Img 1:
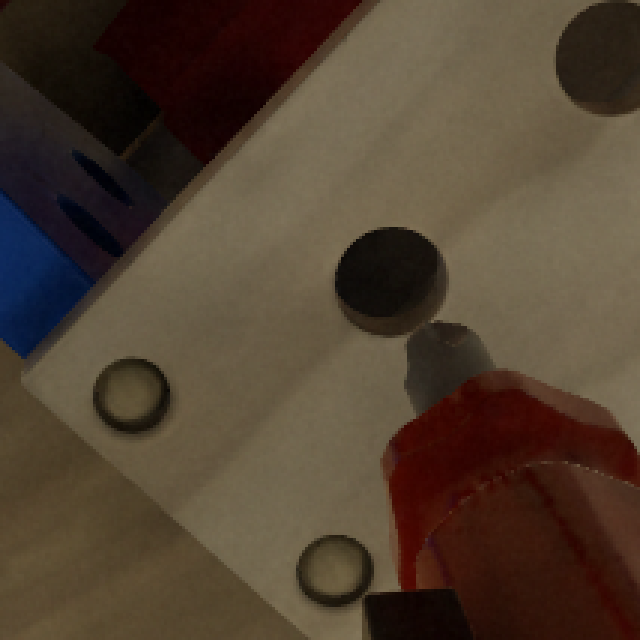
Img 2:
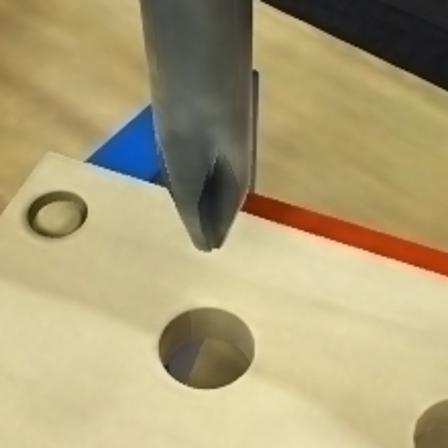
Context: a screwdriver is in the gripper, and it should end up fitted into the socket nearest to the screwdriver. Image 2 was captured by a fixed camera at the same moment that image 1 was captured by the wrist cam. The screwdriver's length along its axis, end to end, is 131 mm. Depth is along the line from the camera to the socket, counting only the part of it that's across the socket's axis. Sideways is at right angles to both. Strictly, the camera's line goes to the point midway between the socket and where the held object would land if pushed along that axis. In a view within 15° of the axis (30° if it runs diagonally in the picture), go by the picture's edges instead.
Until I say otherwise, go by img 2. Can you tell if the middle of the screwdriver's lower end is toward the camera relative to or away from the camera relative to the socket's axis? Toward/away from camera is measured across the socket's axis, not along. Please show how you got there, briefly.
Img 2: leading end at (208, 240), socket at (206, 346)
Img 1: leading end at (430, 336), socket at (391, 282)
Let g be the gap along the axis, d the offset away from img 2's camera, and s the offset to the right in img 2
s ≈ 0.9 mm
In img 2 it looks 13.3 mm out along the axis: 0.53 g + 0.85 d - 0.01 s = 13.3
In img 1 it looks 7.8 mm out along the axis: 0.27 g - 0.64 d - 0.72 s = 7.8
Solving: g = 27.6 mm, d = -1.6 mm
=> toward
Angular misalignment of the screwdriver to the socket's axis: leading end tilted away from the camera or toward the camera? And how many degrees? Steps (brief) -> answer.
Leading end at (208, 240)
30 mm back along its center line: (198, 45)
If it were straight, that would be at (202, 42)
The difference has a component of 2.2 px toward the camera
At about 7.03 px/mm, that's 2.2 / 7.03 = 0.3 mm
Its tail end leans asin(0.3 / 30) = 1° that way, so its leading end points away from the camera
=> 1° away
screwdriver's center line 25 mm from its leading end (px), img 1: (461, 401)
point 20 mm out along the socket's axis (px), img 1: (409, 322)
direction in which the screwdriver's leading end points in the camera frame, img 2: [0.08, 0.50, 0.86]
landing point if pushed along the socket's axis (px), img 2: (212, 354)
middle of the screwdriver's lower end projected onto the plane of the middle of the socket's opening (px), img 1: (403, 279)
